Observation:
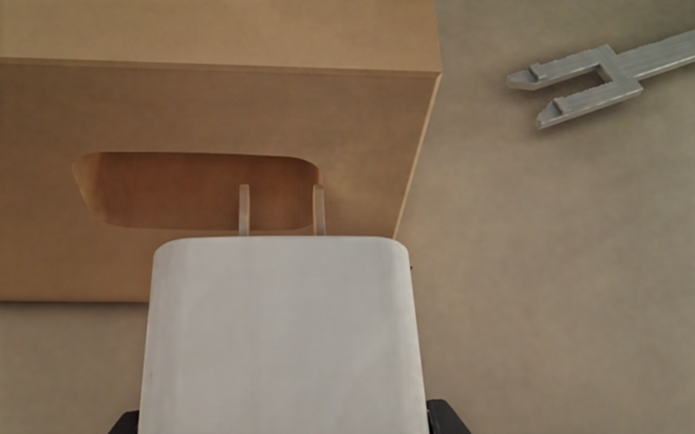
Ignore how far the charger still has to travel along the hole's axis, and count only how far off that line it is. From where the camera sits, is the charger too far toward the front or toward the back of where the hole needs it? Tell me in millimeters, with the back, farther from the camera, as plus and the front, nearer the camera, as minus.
-6 mm

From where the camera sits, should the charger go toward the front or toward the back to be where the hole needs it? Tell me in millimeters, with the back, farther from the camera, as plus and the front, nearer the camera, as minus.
+6 mm

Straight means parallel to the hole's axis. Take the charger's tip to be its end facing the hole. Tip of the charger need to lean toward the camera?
Yes

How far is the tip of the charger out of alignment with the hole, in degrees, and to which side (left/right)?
2 degrees, left

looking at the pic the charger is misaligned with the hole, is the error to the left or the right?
to the right
